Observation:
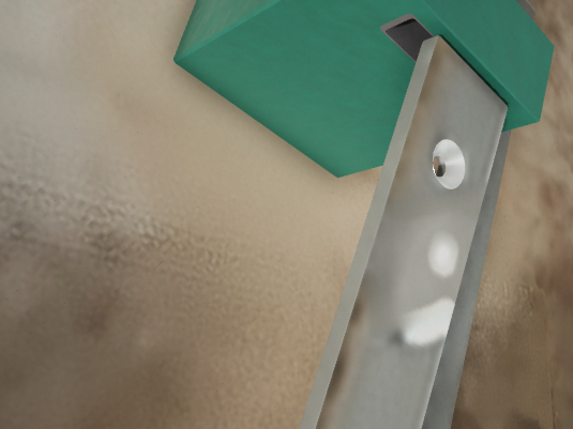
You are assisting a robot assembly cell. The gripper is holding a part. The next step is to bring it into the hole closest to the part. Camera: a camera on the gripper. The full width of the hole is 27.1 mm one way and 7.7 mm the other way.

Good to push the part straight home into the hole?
Not yet. Swing the part's tail end 3° right, pivoting on its leading end. Shift the part 5 mm left and 2 mm to the far side. Then slide it straight in.
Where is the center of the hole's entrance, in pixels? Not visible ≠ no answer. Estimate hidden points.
(442, 67)
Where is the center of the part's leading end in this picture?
(467, 74)
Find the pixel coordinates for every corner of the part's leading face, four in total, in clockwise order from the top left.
(422, 39), (438, 33), (509, 106), (492, 110)
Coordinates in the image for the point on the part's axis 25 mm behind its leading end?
(435, 184)
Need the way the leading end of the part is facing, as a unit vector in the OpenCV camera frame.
[0.28, -0.92, 0.28]
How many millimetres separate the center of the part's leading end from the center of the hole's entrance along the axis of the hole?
2 mm
